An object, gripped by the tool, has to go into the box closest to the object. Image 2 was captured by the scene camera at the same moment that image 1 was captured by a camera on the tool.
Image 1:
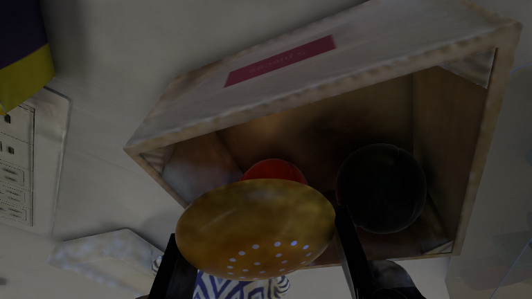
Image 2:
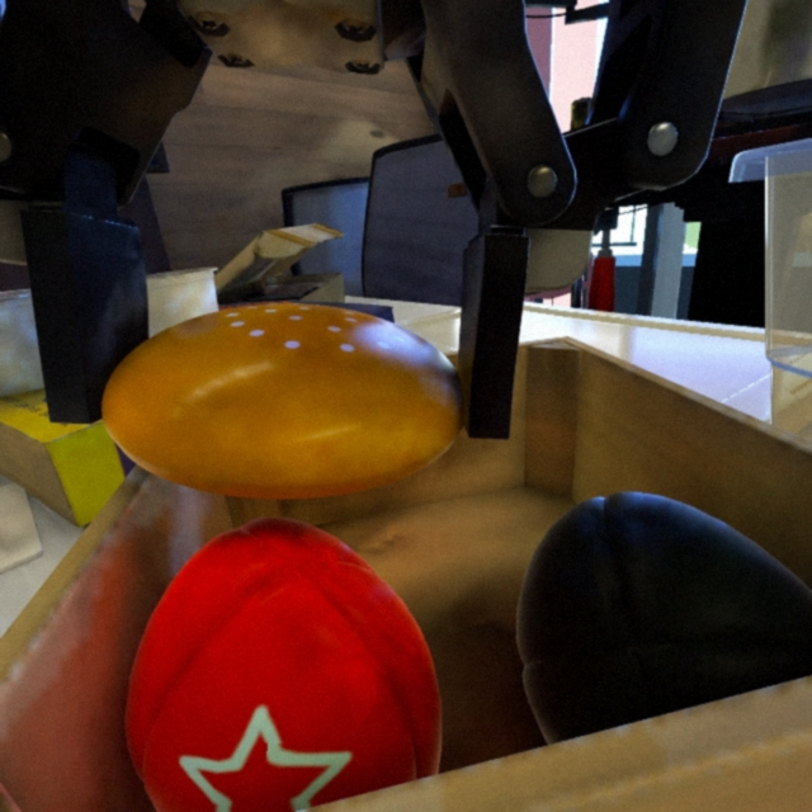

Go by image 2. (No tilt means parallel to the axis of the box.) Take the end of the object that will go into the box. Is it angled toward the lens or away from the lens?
Away from the lens
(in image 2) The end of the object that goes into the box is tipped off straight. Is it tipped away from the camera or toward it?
away
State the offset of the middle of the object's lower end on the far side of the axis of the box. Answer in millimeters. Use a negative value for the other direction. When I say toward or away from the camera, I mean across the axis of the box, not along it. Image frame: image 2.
8
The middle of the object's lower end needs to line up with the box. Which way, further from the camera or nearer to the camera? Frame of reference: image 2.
nearer
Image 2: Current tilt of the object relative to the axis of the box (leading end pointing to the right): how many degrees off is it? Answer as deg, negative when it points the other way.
-9.5
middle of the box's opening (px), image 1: (320, 210)
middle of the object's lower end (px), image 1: (257, 224)
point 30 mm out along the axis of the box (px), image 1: (327, 275)
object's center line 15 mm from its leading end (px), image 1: (260, 256)
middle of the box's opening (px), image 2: (440, 441)
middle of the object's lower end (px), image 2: (301, 405)
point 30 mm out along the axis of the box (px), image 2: (431, 300)
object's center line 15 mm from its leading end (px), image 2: (300, 339)
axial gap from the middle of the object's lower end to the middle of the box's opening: 9 mm
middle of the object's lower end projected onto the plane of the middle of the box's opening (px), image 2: (307, 441)
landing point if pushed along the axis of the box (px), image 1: (258, 208)
